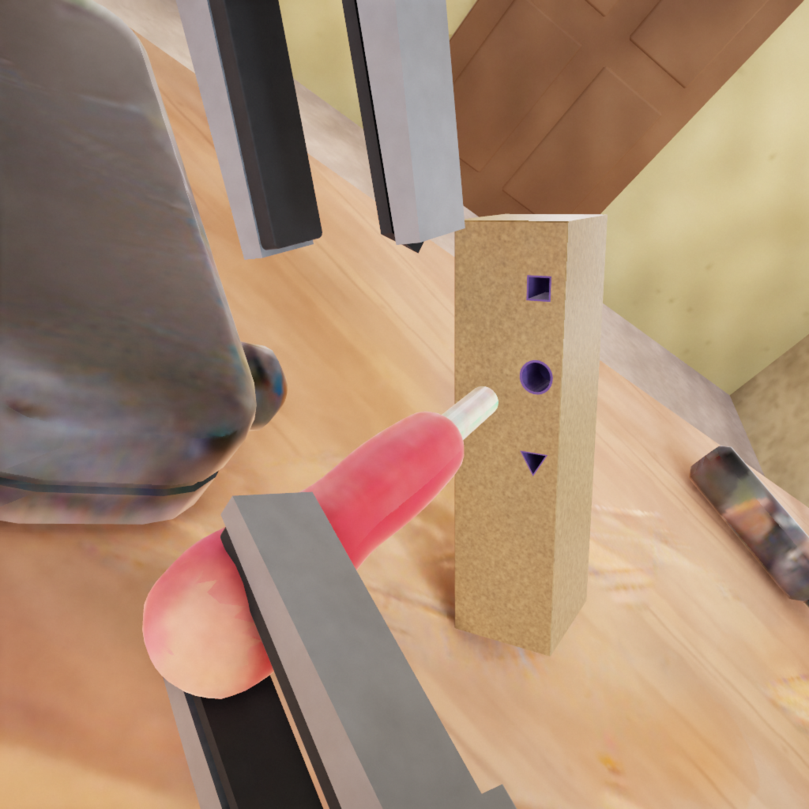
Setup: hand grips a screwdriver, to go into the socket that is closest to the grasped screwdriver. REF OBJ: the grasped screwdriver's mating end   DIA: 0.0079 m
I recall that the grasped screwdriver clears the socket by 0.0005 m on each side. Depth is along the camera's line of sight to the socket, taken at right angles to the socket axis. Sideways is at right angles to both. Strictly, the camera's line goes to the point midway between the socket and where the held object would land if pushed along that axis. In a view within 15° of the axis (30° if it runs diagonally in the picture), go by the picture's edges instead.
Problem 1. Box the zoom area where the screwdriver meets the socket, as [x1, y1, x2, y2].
[420, 300, 590, 470]
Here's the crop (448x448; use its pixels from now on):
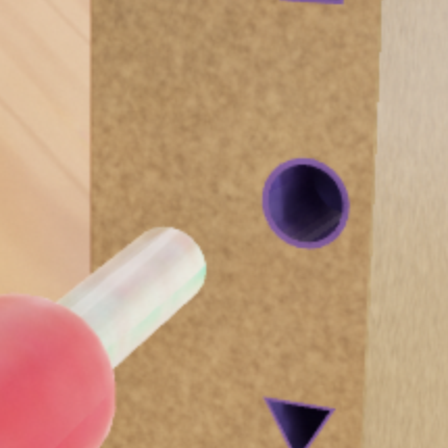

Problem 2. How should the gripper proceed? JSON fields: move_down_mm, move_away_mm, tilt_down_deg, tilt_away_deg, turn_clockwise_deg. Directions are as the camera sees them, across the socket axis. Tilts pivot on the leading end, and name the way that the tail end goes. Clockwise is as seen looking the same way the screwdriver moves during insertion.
{"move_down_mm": 2.1, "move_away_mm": 0.2, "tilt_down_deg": -4, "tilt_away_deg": 2, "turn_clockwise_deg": 0}
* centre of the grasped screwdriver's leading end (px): [168, 264]
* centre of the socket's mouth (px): [305, 203]
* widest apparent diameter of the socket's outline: 80 px
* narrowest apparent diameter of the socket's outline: 73 px
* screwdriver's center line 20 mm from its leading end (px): [89, 329]
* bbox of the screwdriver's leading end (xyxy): [131, 225, 206, 302]
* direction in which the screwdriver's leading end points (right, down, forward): [0.44, -0.29, 0.85]
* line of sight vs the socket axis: 25°
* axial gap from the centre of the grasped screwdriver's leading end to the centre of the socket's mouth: 35 mm
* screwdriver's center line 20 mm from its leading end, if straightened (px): [76, 320]
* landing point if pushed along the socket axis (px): [296, 186]
